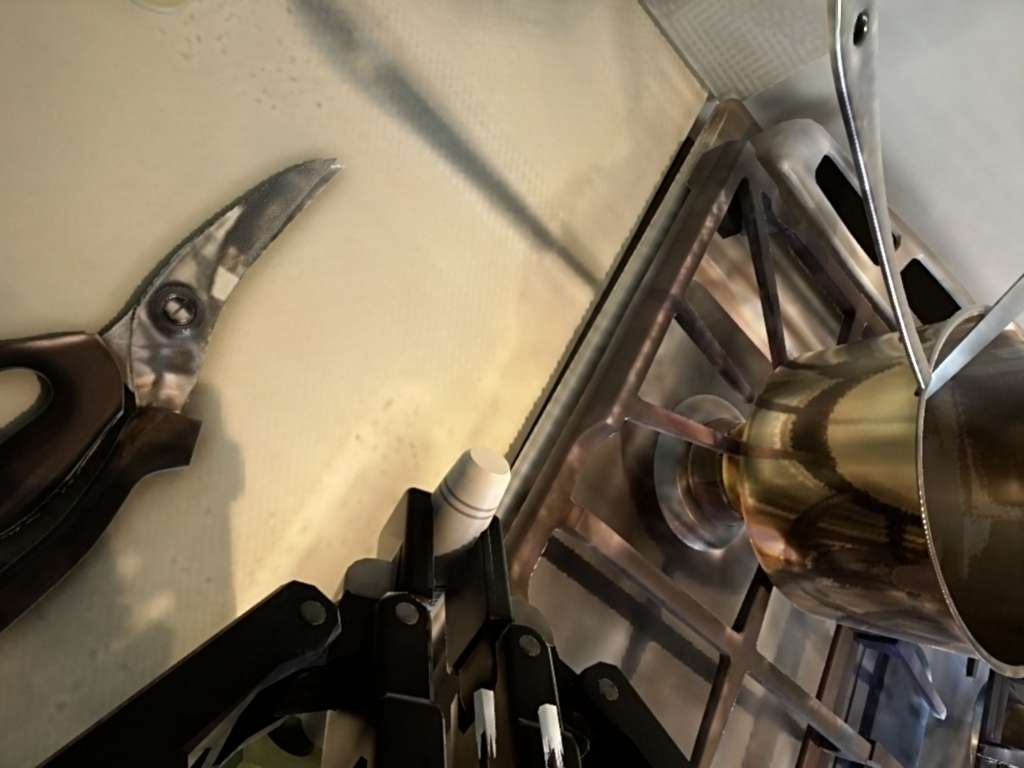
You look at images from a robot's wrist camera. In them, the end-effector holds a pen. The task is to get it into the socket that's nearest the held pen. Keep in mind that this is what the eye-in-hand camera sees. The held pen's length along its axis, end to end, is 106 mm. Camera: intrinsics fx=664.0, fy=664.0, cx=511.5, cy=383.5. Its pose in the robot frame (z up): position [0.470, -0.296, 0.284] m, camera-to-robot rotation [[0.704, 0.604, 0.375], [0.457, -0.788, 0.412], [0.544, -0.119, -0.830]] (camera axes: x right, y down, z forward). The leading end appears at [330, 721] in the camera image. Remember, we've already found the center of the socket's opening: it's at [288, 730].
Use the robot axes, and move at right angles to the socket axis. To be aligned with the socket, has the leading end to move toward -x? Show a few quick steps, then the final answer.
Move to the right ≈ -8.1 mm, along [0.89, -0.17, 0.42]
Move further from the camera ≈ -6.0 mm, along [0.45, 0.34, -0.82]
x: -8.1 × 0.89 + -6.0 × 0.45 = -9.9 mm
Answer: Yes
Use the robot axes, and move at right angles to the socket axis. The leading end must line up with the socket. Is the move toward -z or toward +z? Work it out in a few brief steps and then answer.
Move to the right ≈ -8.1 mm, along [0.89, -0.17, 0.42]
Move further from the camera ≈ -6.0 mm, along [0.45, 0.34, -0.82]
z: -8.1 × 0.42 + -6.0 × -0.82 = 1.5 mm
Answer: +z
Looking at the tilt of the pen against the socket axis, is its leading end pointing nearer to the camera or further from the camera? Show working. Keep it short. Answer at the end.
If it were straight, the pen would be seen about 64° from end-on
It's seen about 38° from end-on
Its back end leans 64 - 38 = 26° nearer to the camera, so its leading end points further from the camera
Answer: Further
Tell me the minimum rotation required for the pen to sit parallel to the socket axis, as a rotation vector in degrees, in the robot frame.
[-20, 7, -16]
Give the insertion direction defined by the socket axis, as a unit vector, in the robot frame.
[0.00, -0.92, -0.38]
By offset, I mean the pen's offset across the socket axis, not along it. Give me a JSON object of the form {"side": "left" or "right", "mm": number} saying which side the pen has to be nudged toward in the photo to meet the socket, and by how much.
{"side": "left", "mm": 8.1}
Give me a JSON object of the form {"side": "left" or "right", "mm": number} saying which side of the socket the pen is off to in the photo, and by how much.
{"side": "right", "mm": 8.1}
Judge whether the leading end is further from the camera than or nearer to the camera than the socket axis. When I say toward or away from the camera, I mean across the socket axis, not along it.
Further
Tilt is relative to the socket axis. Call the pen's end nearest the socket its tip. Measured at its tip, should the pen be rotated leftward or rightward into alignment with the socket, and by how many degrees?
Leftward, 6°
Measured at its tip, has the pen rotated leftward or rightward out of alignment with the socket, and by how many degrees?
Rightward, 6°
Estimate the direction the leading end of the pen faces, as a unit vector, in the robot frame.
[0.29, -0.69, -0.66]
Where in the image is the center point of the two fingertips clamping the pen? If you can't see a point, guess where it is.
[440, 525]
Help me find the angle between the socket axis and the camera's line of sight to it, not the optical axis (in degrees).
62
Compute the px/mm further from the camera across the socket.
1.8
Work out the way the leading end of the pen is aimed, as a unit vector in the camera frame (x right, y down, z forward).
[-0.47, 0.80, 0.37]
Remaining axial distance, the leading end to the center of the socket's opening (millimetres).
7.0 mm
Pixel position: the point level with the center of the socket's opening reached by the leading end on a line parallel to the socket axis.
[315, 740]
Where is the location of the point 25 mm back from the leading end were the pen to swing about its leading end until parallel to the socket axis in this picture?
[382, 656]
